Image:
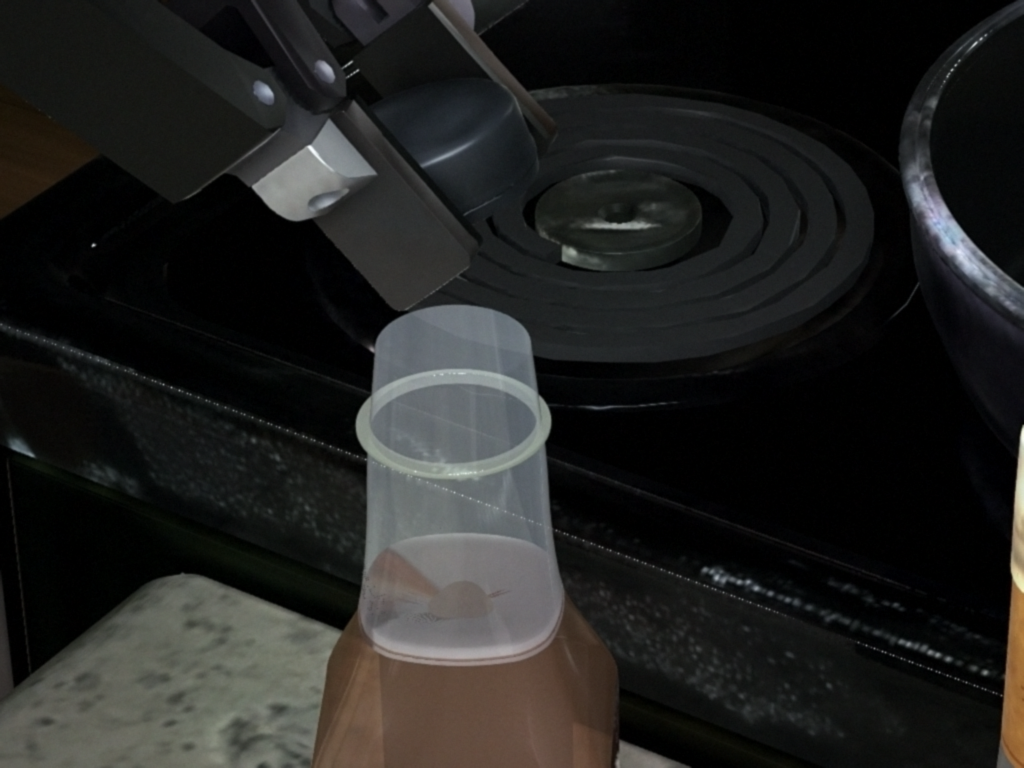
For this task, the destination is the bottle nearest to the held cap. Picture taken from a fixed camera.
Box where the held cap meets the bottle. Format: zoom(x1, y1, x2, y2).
zoom(200, 10, 620, 430)
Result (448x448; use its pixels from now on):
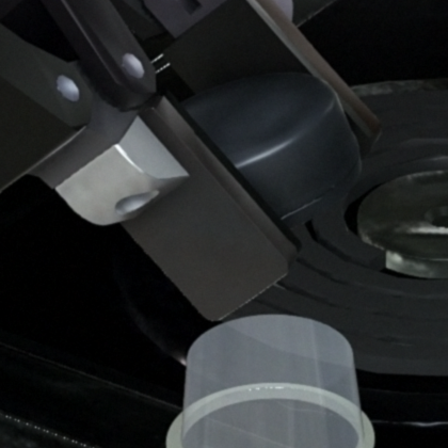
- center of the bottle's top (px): (269,355)
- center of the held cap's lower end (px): (257,197)
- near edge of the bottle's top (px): (271,401)
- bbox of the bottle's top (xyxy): [186, 311, 353, 400]
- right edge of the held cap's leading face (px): (363,166)
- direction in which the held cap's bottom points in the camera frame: [0.30, 0.85, 0.43]
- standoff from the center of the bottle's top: 35.0 mm
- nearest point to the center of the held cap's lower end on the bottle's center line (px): (264,190)
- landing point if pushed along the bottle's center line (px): (263,363)
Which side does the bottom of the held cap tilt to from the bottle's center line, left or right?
right
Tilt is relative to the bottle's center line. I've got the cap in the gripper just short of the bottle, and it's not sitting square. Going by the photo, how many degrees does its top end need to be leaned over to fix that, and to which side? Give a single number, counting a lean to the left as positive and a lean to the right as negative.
-16°
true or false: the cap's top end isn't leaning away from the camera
false
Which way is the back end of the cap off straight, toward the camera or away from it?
Away from the camera, by 7°.
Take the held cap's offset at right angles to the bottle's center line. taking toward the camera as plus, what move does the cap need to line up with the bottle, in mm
-2.6 mm
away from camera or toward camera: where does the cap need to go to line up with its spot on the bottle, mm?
away from camera, 2.6 mm
